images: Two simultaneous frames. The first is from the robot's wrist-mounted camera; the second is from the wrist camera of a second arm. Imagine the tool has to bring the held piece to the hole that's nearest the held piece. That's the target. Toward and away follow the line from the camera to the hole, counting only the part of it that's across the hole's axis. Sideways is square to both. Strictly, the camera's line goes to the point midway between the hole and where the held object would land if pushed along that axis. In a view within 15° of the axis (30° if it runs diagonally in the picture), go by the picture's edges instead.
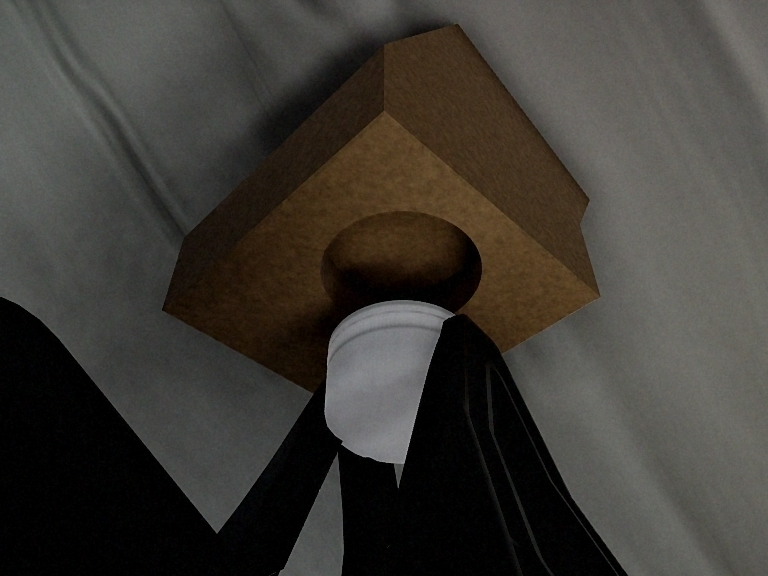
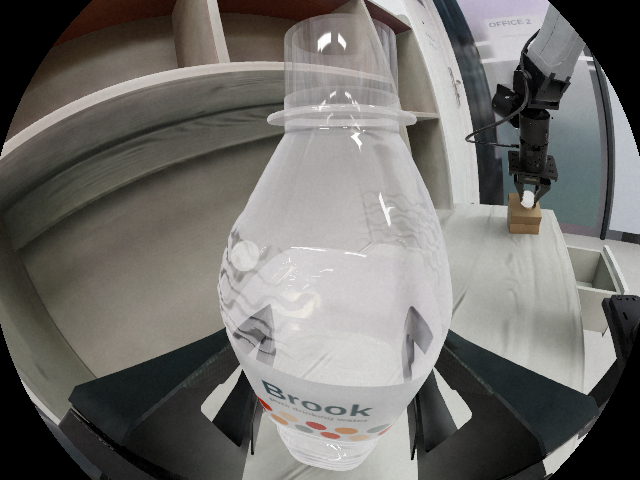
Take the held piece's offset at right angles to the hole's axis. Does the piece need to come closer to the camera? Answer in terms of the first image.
Yes.
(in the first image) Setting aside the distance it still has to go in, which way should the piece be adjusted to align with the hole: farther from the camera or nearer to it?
Nearer
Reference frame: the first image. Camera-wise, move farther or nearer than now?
Nearer
